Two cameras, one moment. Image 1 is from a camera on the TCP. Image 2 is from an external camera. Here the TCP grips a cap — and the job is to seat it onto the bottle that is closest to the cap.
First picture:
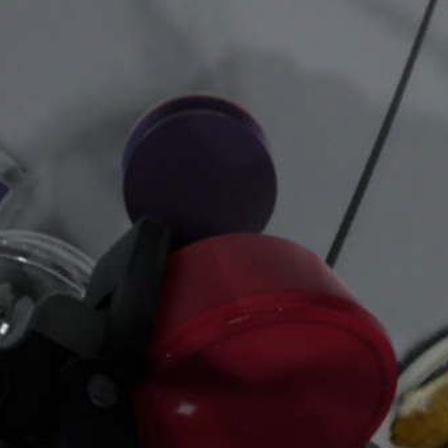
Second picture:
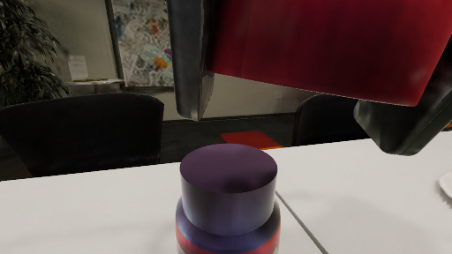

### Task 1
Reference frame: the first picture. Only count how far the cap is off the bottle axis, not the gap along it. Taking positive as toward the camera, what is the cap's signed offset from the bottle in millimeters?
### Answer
-25 mm
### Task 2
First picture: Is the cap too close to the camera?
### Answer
No.
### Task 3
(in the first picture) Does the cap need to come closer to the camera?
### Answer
Yes.
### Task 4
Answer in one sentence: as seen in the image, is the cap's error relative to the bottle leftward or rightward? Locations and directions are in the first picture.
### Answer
Its error is rightward.
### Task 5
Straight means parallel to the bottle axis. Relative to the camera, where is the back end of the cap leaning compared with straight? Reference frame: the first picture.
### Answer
Away from the camera
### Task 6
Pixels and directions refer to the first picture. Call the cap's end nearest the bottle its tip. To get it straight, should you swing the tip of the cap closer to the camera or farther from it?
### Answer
farther
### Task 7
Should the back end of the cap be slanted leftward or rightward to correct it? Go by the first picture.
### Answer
It should be slanted leftward.
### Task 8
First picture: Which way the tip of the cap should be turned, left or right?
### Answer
It should be turned to the right.
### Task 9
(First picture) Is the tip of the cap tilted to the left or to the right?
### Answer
The tip is tilted to the left.
